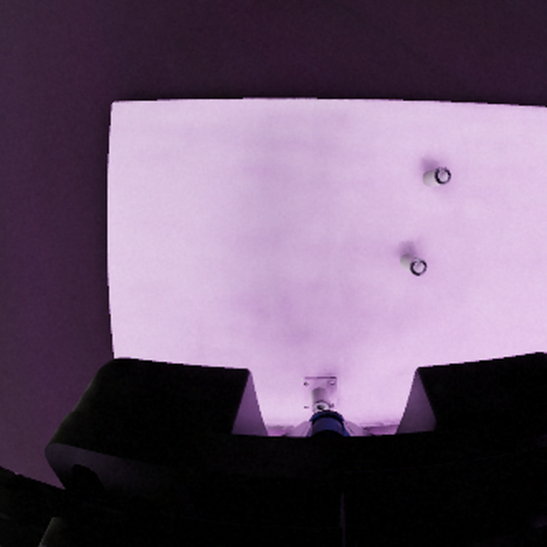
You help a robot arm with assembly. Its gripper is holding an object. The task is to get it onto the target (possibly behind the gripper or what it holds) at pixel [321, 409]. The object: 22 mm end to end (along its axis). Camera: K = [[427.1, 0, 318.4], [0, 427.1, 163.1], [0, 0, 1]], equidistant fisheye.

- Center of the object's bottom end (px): [327, 424]
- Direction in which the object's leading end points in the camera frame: [0.01, 0.06, 1.00]
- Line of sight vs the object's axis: 31.6°
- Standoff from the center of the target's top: 26.4 mm
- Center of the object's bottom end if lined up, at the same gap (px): [325, 438]
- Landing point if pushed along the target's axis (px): [322, 396]

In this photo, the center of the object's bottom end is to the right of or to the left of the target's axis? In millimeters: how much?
1.4 mm right

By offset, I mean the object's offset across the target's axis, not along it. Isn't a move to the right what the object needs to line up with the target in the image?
No

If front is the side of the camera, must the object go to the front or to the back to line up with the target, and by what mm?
To the back, 6.4 mm.

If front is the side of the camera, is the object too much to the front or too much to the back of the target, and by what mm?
Too much to the front, 6.4 mm.
